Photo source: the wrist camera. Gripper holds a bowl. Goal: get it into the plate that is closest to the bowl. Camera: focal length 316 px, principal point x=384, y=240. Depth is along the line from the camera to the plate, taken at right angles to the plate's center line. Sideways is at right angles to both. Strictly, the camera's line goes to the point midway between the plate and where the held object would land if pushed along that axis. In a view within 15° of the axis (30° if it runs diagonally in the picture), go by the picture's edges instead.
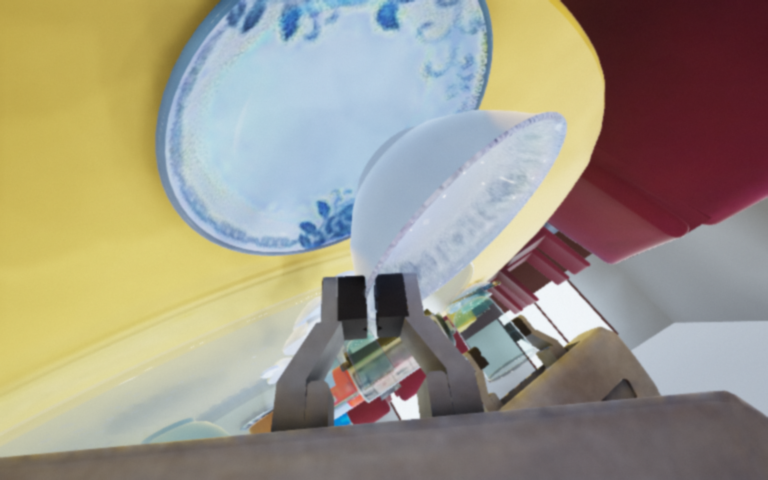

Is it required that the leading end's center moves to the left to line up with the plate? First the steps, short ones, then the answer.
Leading end at x=397, y=171, plate at x=356, y=153
Gap along the axis ≈ 17.2 mm
Pushed straight in, it lands at x=379, y=148
Its miss has a component of 20.8 px to the right
Scale that way ≈ 1.98 px/mm
Offset = 20.8 / 1.98 = 10.5 mm
Answer: Yes
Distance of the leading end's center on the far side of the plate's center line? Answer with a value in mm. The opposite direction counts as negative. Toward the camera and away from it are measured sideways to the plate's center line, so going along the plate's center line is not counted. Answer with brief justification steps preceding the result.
Leading end at x=397, y=171, plate at x=356, y=153
Gap along the axis ≈ 17.2 mm
Pushed straight in, it lands at x=379, y=148
Its miss has a component of 10.8 px further from the camera
Scale that way ≈ 1.21 px/mm
Offset = 10.8 / 1.21 = 8.9 mm
Answer: 8.9
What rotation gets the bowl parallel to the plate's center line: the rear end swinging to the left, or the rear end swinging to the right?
Left
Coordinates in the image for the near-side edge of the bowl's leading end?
x=380, y=146
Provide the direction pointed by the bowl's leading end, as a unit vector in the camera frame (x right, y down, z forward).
[-0.62, -0.68, 0.39]
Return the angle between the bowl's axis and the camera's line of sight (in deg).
60 degrees
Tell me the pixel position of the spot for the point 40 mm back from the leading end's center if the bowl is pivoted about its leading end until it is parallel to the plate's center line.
x=445, y=231
